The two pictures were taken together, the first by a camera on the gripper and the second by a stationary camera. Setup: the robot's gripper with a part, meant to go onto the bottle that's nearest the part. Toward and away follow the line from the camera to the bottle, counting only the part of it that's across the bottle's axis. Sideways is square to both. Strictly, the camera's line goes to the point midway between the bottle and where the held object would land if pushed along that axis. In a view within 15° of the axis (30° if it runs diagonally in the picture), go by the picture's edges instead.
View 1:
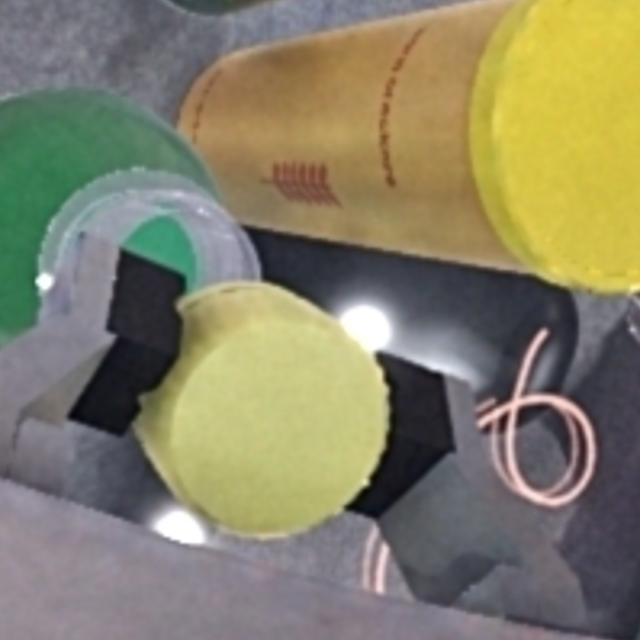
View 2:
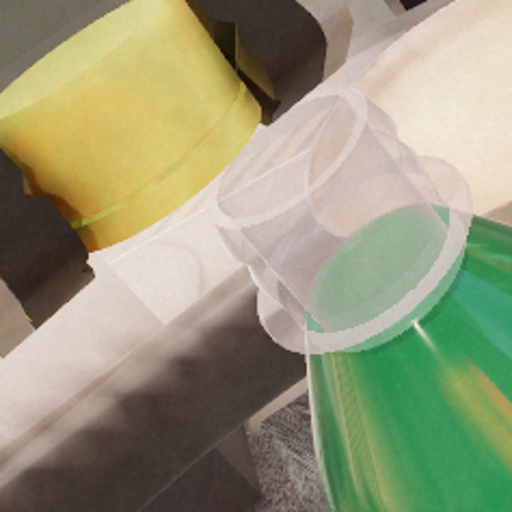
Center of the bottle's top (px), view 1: (179, 289)
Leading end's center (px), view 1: (239, 391)
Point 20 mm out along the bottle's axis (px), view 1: (233, 309)
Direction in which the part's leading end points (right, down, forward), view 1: [-0.31, 0.00, 0.95]
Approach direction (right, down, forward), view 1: [-0.43, 0.03, 0.90]
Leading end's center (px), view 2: (161, 173)
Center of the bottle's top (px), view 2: (285, 154)
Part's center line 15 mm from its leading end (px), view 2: (94, 81)
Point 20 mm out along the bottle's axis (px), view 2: (190, 38)
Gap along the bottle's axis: 6.2 mm
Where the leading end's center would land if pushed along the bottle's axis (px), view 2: (189, 205)
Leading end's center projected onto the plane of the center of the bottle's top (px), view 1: (223, 382)
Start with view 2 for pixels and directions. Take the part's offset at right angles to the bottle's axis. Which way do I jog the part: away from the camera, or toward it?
toward
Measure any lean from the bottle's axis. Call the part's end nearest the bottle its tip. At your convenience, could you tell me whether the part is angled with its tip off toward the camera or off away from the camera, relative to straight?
Toward
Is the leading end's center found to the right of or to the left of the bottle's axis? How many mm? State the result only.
Left, 13.6 mm
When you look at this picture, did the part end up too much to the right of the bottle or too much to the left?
left
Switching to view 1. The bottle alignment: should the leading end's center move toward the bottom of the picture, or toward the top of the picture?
Up
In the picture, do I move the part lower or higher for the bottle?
Move it higher in the picture.
